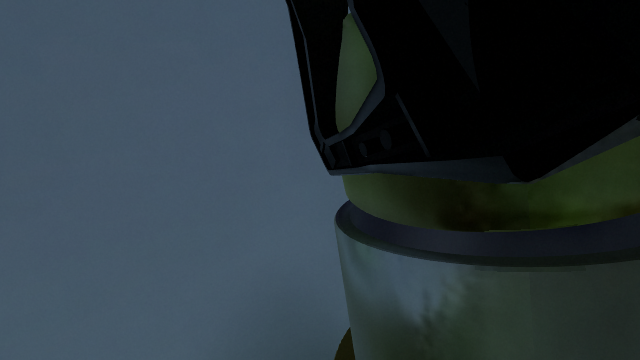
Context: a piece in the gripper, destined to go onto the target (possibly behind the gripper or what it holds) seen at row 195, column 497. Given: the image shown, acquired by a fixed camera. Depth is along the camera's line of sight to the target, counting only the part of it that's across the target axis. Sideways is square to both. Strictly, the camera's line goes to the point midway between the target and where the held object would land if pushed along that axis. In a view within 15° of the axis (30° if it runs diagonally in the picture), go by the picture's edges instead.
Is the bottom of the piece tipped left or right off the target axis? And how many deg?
0.9° right
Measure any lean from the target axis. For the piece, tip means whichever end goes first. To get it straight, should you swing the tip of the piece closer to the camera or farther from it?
closer
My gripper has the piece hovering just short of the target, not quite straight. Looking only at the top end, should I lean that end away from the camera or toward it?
Away from the camera.
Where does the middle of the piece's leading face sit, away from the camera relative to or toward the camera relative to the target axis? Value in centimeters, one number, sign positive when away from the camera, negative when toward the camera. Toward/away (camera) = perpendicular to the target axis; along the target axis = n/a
0.99
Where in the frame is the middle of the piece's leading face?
(493, 161)
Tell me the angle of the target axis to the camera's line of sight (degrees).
75.1
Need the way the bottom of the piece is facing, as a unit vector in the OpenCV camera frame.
[0.22, 0.93, 0.28]
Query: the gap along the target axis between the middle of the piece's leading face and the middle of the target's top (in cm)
0.71
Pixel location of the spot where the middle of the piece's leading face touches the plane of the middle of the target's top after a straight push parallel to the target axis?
(495, 186)
